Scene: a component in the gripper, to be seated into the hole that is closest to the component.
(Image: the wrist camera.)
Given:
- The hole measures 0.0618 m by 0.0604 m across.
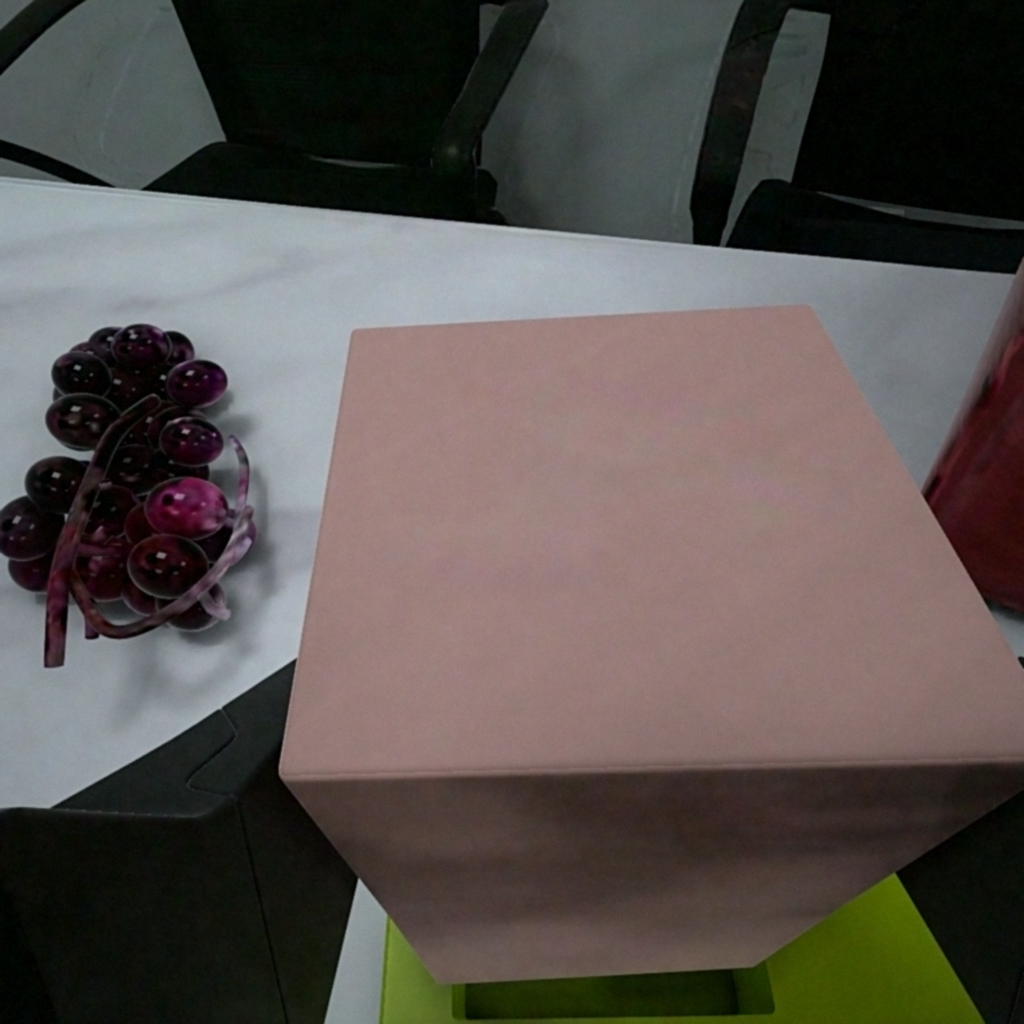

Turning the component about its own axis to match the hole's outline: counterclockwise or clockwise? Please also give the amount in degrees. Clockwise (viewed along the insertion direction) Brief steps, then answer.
Across its bottom, its midline runs from [437, 823] to [717, 805]
Matched to the hole, that would run from [437, 818] to [718, 810]
So it's rolled about 2° counterclockwise
=> clockwise, 2°
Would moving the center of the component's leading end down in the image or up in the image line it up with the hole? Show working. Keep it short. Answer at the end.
Bottom at [577, 814], hole at [597, 844]
Gap along the axis ≈ 4.9 mm
Pushed straight in, it lands at [576, 819]
Its miss has a component of 24.8 px up in the image
Scale that way ≈ 4.98 px/mm
Offset = 24.8 / 4.98 = 5.0 mm
=> down
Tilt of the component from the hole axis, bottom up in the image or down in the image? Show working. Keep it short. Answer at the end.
Bottom at [577, 814]
50 mm back along its center line: [589, 711]
If it were straight, that would be at [591, 736]
The difference has a component of 25.2 px up in the image
At about 6.28 px/mm, that's 25.2 / 6.28 = 4.0 mm
Its top leans asin(4.0 / 50) = 5° that way, so its bottom points down in the image
=> down
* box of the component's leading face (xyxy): [433, 681, 755, 987]
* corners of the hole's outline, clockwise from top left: [457, 712], [713, 703], [776, 1014], [449, 1023]
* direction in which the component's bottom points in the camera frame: [0.03, 0.66, 0.75]
